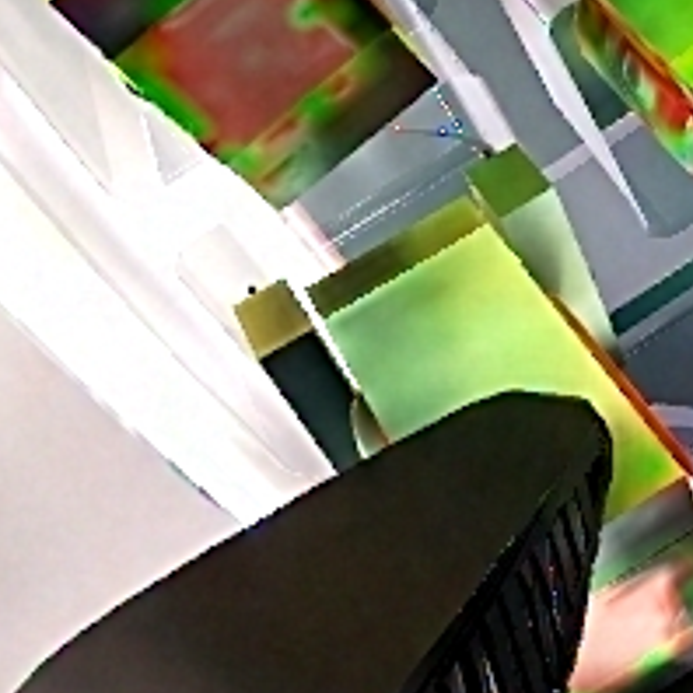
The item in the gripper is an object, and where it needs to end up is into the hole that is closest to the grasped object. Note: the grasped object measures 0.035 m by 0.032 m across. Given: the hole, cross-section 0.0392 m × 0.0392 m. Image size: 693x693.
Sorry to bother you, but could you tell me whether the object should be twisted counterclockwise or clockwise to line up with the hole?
Counterclockwise

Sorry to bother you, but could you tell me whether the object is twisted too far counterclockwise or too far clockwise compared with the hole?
Clockwise

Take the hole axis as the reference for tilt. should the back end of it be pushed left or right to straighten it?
left

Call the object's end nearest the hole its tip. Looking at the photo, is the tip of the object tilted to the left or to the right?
To the left.

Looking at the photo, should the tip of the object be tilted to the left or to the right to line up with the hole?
To the right.

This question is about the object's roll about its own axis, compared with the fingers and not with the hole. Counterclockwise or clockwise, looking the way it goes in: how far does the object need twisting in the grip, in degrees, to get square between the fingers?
counterclockwise, 6 degrees

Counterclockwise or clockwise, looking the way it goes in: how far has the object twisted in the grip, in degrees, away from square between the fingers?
clockwise, 6 degrees

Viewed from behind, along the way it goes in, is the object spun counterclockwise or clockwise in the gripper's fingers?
clockwise
